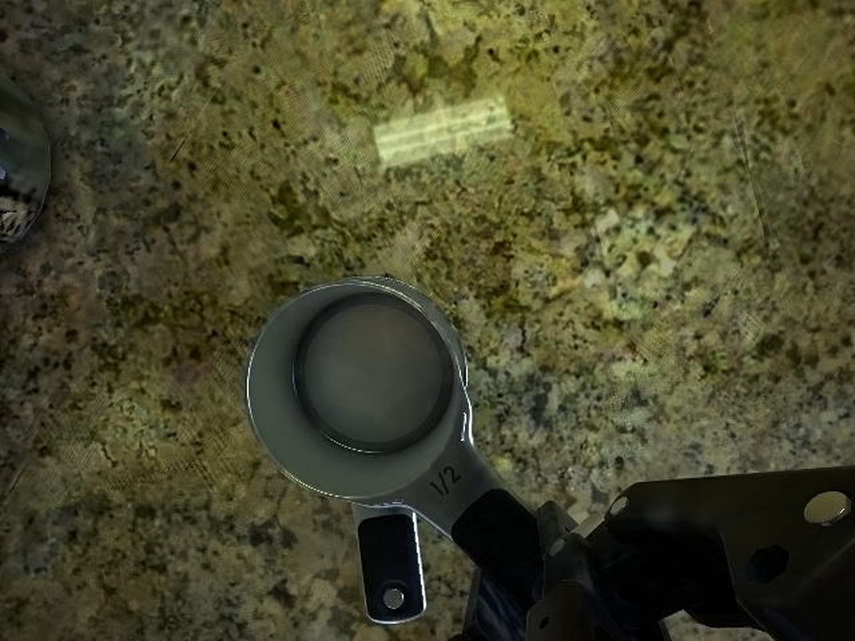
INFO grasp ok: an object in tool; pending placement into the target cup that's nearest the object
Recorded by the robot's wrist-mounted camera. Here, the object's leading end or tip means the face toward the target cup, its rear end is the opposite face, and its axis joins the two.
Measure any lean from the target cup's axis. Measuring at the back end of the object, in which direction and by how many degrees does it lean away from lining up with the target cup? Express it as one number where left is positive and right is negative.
+5°
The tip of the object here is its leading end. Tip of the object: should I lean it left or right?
Left.
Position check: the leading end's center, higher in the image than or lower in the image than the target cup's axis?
higher
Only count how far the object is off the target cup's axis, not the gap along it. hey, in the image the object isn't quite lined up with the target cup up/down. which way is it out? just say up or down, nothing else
up
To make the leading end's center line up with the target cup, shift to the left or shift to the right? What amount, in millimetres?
4.3 mm left
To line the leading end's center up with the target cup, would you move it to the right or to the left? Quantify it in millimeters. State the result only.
4.3 mm left
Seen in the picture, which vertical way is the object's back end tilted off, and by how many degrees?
Down, 4°
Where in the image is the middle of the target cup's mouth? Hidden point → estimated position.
x=367, y=375
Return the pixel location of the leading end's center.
x=372, y=373
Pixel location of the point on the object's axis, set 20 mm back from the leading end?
x=360, y=383
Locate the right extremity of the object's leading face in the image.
x=455, y=374
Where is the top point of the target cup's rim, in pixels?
x=367, y=278
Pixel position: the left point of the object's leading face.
x=292, y=372
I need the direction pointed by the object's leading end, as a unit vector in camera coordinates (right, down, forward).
[0.09, -0.06, 0.99]
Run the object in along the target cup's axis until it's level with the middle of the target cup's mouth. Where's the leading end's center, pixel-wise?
x=377, y=370
